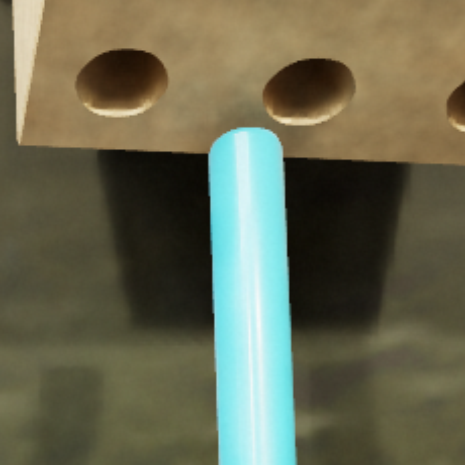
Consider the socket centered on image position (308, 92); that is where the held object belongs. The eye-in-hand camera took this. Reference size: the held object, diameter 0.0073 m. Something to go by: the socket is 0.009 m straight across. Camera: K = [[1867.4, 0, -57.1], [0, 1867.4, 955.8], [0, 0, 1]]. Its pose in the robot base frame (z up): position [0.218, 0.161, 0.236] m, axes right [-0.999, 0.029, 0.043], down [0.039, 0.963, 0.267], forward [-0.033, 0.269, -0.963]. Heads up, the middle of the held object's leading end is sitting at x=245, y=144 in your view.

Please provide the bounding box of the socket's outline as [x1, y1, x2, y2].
[262, 58, 355, 124]
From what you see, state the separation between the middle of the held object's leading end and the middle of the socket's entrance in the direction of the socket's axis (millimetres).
2.2
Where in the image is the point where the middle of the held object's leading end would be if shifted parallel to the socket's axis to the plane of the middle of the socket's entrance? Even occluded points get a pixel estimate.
x=243, y=125
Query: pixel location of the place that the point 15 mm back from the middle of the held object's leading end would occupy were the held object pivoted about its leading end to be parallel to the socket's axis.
x=254, y=272
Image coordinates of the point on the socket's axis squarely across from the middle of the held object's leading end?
x=310, y=111
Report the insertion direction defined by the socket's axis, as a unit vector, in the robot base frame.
[-0.03, -0.85, -0.53]
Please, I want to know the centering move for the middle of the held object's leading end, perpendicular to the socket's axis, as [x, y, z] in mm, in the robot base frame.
[-5.6, -2.3, 4.0]
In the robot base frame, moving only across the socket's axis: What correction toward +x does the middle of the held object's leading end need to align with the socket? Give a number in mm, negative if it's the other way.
-5.6
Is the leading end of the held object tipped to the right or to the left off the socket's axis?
Right
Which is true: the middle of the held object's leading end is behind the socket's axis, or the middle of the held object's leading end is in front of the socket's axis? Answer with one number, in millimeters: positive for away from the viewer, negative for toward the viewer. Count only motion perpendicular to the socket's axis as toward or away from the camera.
3.1
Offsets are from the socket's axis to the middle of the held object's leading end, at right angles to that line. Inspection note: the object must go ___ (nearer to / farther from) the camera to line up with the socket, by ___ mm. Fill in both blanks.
Nearer to, 3.1 mm
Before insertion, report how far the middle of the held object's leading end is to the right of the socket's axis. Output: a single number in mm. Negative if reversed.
-6.5
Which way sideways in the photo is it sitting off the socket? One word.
left
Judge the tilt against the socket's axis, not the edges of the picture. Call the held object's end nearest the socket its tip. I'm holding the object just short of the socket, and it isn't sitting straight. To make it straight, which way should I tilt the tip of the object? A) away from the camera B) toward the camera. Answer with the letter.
A
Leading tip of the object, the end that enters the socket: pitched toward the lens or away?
Toward the lens
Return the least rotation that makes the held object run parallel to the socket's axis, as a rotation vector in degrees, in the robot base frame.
[6, 0, 0]
